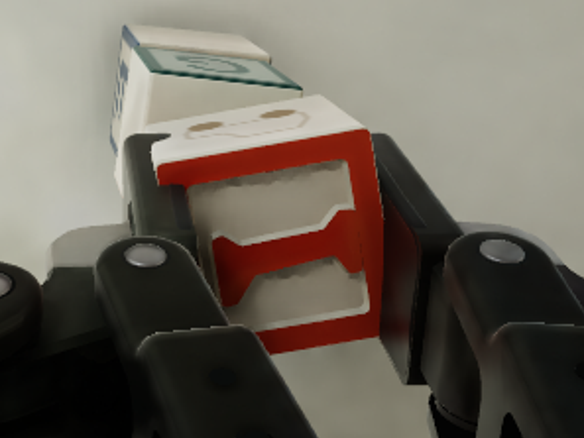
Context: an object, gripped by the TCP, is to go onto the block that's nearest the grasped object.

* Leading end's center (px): (247, 195)
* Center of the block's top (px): (216, 155)
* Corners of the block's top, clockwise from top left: (150, 69), (306, 87), (281, 238), (128, 222)
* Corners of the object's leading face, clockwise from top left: (143, 124), (322, 92), (349, 266), (173, 296)
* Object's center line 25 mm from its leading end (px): (272, 239)
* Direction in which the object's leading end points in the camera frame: [0.01, -0.12, 0.99]
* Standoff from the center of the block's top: 26.9 mm
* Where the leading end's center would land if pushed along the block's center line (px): (215, 153)

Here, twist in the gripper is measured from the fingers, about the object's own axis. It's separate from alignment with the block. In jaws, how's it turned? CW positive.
-10°

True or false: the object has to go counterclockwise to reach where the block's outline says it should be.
False.

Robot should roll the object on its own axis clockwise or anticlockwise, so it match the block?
clockwise

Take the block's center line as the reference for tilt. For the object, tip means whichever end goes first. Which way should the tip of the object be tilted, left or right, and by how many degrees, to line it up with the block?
Left, 4 degrees

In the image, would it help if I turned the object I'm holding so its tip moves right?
No

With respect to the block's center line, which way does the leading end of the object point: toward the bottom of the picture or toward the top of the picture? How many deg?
Down, 3 deg
